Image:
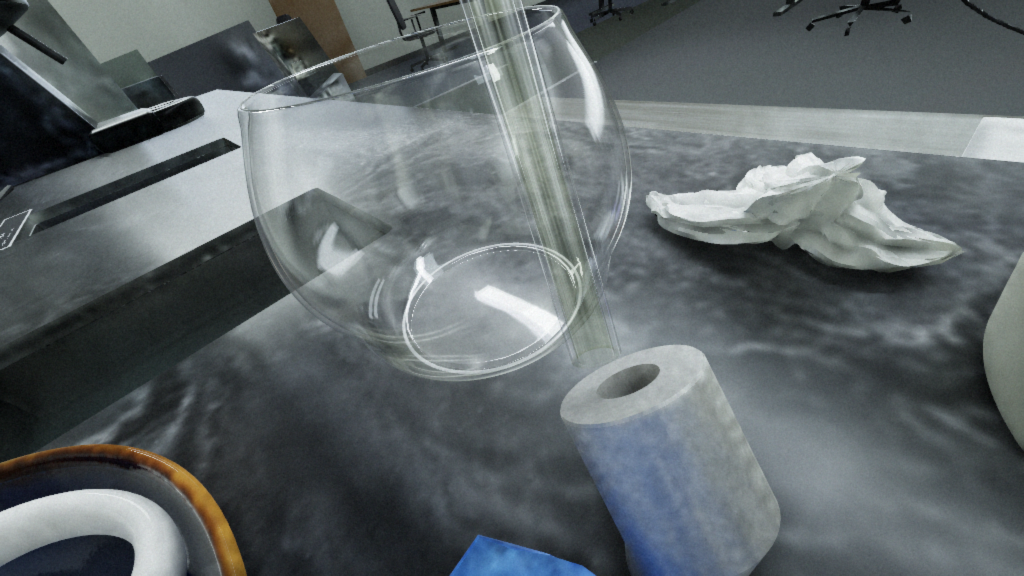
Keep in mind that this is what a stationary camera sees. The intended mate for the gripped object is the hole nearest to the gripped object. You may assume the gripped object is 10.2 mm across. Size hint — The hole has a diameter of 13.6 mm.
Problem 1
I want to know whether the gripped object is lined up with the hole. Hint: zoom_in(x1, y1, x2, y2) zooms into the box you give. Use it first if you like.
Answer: zoom_in(470, 190, 740, 460)
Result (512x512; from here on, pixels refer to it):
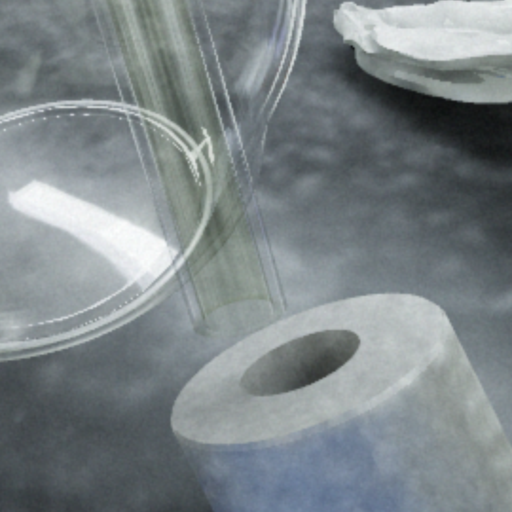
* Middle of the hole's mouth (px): [298, 361]
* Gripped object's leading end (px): [239, 316]
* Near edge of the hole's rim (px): [311, 384]
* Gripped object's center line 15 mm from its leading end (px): [200, 184]
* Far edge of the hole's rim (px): [287, 342]
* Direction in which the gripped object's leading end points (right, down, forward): [0.31, 0.94, 0.17]
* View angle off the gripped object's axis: 66 degrees
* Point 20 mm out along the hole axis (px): [214, 194]
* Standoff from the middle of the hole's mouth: 7.3 mm
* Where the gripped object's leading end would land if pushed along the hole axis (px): [269, 377]
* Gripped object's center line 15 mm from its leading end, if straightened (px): [176, 191]

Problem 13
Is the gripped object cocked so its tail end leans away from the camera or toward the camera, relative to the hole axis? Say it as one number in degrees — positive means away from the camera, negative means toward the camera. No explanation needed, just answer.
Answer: -8

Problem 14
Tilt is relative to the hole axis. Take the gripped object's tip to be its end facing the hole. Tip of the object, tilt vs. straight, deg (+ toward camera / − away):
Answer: -8°

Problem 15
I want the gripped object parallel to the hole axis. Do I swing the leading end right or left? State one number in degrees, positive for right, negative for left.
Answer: +10

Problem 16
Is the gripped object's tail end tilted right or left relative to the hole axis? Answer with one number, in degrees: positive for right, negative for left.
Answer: +10

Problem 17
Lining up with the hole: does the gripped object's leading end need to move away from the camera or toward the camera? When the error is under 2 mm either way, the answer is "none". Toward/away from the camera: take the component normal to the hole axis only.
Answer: none

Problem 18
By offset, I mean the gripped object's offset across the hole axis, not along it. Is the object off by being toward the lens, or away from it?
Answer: Toward the lens, 1.0 mm.
